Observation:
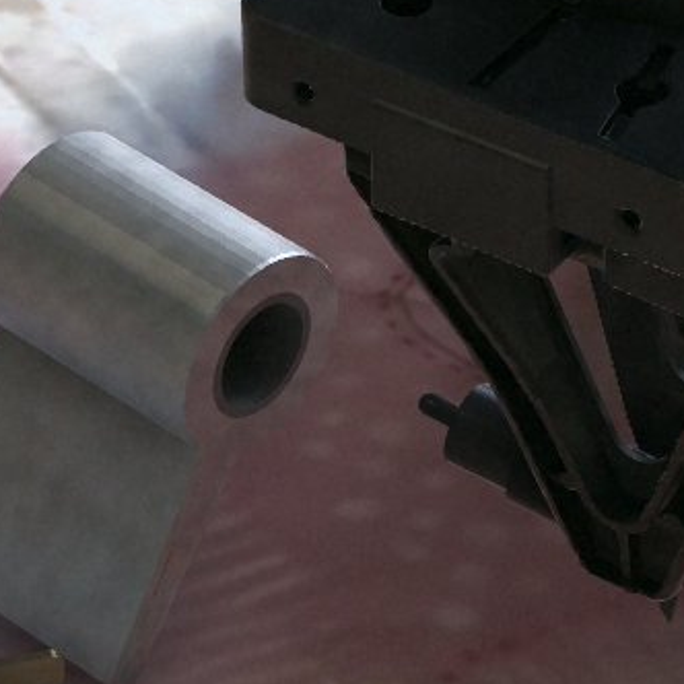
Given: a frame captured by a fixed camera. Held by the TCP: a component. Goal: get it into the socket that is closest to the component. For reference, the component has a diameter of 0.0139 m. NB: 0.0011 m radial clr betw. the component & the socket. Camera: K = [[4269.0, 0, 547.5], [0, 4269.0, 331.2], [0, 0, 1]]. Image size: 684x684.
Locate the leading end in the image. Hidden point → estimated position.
(419,399)
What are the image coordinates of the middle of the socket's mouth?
(262,355)
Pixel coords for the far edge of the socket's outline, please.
(289,371)
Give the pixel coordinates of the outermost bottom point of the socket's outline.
(231,405)
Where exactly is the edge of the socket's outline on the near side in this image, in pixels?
(234,339)
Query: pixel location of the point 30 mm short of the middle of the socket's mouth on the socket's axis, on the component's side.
(424,454)
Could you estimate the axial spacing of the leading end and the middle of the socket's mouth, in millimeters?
23.8
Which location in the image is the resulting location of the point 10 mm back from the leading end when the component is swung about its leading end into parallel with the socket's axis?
(475,432)
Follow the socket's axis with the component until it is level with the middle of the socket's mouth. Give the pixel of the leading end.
(290,322)
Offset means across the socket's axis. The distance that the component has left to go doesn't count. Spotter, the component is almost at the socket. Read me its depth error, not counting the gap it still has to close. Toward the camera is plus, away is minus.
-1.8 mm
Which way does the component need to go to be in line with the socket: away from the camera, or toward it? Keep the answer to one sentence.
It needs to go toward the camera.
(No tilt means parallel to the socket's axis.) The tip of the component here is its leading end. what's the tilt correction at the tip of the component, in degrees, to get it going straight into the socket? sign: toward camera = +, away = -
-9°
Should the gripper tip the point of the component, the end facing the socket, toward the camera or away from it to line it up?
Away from it
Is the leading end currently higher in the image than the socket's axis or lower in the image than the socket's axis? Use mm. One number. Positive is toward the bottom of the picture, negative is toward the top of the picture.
-5.9
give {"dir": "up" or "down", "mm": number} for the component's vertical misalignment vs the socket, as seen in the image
{"dir": "up", "mm": 5.9}
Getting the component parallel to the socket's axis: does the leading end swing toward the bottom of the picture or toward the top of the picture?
up
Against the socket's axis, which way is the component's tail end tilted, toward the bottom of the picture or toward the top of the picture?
up
